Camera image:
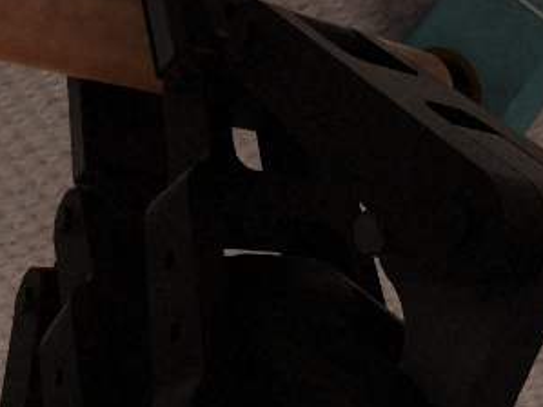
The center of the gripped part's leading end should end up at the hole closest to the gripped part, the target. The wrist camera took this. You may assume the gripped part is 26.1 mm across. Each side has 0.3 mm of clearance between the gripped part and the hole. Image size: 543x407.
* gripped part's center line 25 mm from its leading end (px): (356, 81)
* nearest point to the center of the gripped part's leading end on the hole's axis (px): (409, 93)
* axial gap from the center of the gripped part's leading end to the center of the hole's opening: 14 mm
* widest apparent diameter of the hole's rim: 89 px
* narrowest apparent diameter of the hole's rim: 77 px
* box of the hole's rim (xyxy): [395, 56, 473, 145]

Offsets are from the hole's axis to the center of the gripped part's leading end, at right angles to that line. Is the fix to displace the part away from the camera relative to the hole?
Yes

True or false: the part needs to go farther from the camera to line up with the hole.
True
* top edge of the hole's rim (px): (443, 56)

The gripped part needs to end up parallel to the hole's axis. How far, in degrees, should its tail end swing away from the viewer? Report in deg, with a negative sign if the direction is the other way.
-12

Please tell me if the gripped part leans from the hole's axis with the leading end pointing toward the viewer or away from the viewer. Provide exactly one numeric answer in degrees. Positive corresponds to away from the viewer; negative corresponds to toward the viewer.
-12
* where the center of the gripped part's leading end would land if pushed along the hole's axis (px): (442, 104)
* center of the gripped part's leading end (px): (419, 97)
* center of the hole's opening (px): (433, 99)
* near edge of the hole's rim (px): (471, 110)
